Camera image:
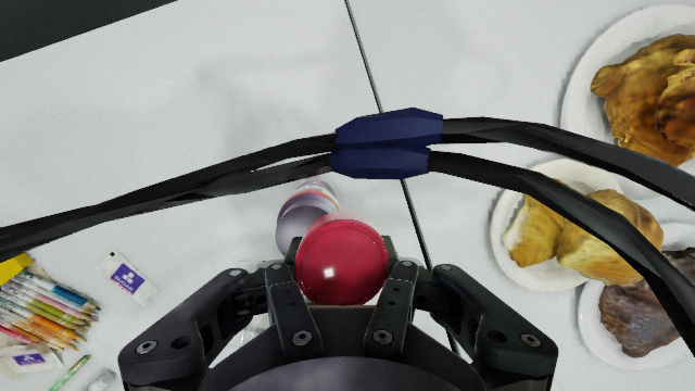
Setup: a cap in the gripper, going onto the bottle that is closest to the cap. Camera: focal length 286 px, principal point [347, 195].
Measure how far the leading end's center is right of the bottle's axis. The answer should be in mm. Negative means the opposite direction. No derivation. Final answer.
22.5
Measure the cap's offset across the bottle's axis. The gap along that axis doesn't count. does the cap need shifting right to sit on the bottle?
no
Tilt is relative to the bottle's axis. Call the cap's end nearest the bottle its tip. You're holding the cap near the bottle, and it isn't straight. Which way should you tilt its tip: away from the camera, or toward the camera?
toward
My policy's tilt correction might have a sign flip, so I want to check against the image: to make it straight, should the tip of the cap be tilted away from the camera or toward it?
The tip should be tilted toward the camera.
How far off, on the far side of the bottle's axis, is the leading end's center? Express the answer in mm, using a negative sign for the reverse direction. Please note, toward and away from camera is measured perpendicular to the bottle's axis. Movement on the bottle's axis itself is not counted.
3.6
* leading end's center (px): [341, 251]
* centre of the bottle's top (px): [307, 236]
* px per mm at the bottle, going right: 1.5
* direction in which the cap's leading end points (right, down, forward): [-0.03, -0.13, 0.99]
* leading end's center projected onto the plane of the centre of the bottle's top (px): [340, 243]
